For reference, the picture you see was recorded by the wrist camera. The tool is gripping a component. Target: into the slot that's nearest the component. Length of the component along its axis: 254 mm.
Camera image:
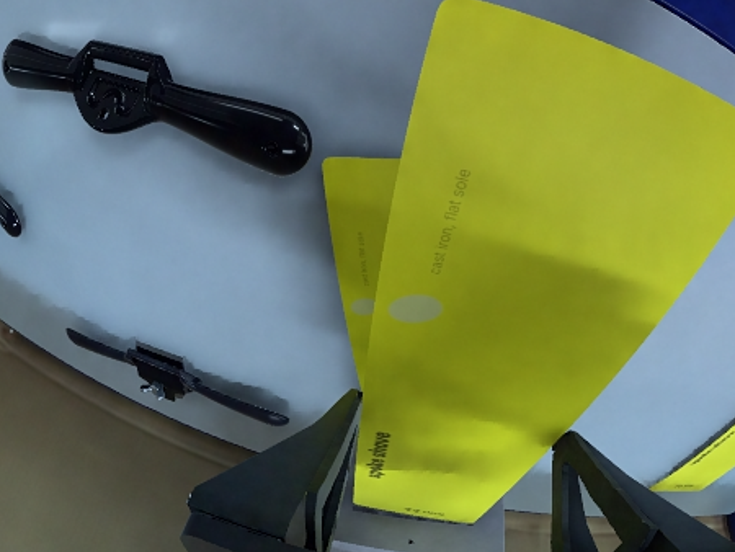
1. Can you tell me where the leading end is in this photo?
(413, 515)
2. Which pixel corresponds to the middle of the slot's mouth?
(413, 517)
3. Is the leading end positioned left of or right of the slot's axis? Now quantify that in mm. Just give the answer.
Left, 0.2 mm
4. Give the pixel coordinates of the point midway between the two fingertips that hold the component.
(464, 424)
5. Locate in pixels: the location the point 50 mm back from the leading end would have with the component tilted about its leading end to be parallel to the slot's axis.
(423, 485)
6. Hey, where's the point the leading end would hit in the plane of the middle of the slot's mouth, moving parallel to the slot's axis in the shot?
(413, 516)
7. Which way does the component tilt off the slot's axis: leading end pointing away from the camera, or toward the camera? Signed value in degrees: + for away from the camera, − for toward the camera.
+2.3
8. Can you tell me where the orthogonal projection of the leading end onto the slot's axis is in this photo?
(413, 515)
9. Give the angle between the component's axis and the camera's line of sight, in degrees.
17.3°
